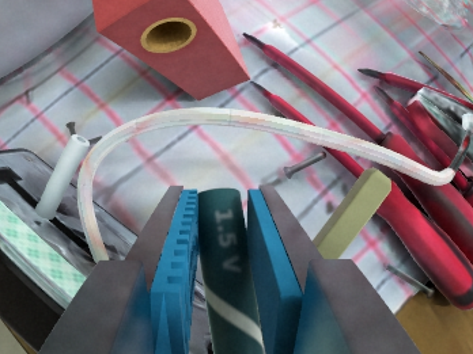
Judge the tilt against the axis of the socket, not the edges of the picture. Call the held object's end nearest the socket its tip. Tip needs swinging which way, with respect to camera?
Toward the camera.
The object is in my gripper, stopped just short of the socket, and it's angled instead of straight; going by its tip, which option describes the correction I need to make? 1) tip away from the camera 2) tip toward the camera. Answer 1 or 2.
2
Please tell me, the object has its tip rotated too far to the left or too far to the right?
Too far to the right.
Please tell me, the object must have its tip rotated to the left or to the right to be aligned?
To the left.
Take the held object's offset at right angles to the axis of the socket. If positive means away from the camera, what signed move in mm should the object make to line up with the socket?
-1.7 mm
